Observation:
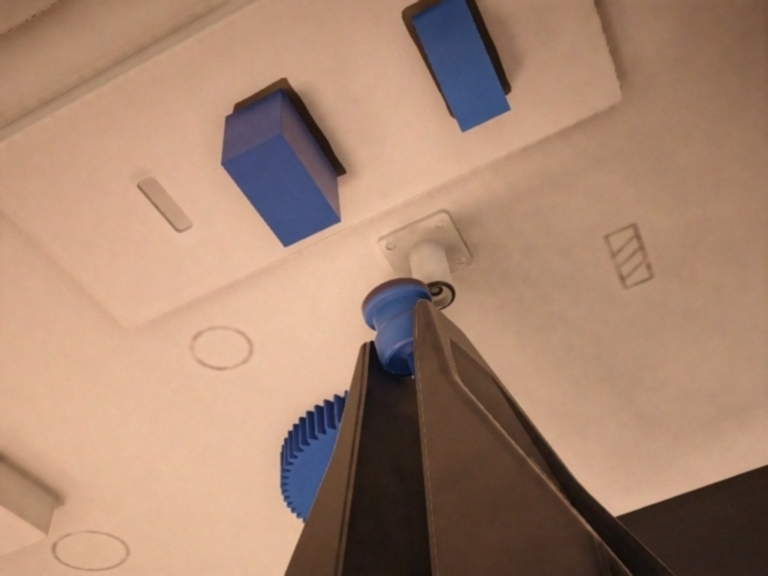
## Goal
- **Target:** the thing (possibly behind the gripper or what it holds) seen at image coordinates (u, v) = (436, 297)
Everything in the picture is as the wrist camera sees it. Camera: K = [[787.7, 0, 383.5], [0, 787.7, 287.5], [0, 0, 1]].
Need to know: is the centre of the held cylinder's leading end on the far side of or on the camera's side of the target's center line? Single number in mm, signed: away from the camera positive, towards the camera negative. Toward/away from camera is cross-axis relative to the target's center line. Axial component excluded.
-5.8
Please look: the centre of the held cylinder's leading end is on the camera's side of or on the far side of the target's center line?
Camera's side
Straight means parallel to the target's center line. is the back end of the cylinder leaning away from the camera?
yes
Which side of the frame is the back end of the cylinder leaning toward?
Right
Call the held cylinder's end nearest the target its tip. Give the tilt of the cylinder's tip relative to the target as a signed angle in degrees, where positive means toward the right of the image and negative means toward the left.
-8°
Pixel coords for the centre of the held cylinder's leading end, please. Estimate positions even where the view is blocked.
[394, 299]
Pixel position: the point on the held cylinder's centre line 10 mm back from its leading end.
[408, 337]
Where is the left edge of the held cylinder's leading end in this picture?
[361, 310]
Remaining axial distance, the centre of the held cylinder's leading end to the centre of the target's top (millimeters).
4.3 mm
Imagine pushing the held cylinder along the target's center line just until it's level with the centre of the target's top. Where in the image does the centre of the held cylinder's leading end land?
[392, 285]
